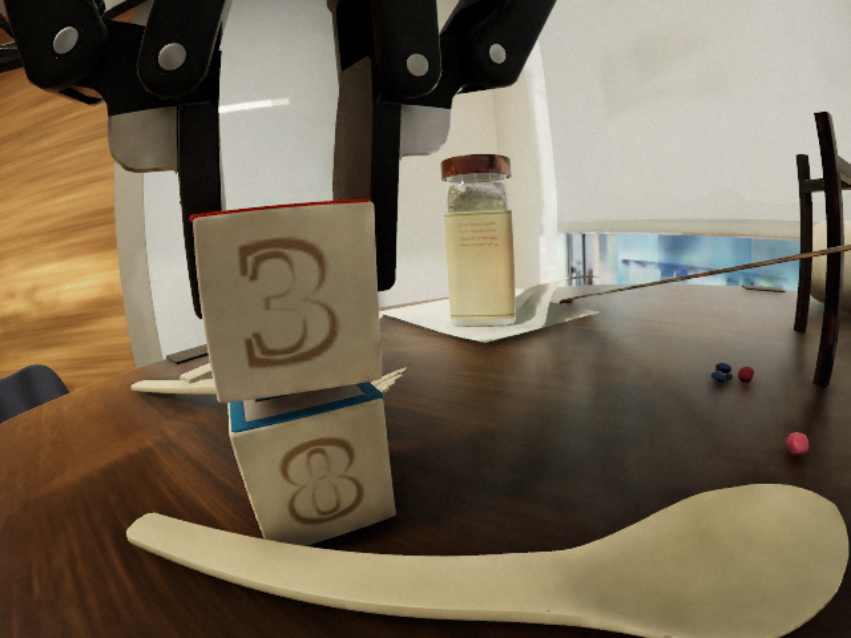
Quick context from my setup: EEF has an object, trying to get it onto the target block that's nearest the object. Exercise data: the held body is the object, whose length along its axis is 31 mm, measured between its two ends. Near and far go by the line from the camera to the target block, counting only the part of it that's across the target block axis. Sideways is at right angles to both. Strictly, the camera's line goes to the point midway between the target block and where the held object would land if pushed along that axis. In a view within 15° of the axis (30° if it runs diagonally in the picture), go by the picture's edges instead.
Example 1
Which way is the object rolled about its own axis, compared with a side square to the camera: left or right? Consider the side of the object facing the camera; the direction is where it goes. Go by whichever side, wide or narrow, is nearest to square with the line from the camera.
left
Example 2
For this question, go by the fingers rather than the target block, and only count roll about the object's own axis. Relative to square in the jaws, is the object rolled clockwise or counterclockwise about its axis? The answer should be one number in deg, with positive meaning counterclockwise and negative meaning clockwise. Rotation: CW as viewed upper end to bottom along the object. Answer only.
-12
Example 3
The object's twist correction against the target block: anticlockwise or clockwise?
The twist correction is anticlockwise.
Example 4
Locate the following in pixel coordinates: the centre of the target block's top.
(295, 386)
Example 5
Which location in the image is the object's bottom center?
(299, 365)
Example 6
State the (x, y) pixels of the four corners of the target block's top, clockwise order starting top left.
(225, 380), (341, 356), (388, 393), (228, 431)
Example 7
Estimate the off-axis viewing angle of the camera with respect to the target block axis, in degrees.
70°
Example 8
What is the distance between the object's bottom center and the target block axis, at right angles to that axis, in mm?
1.8 mm
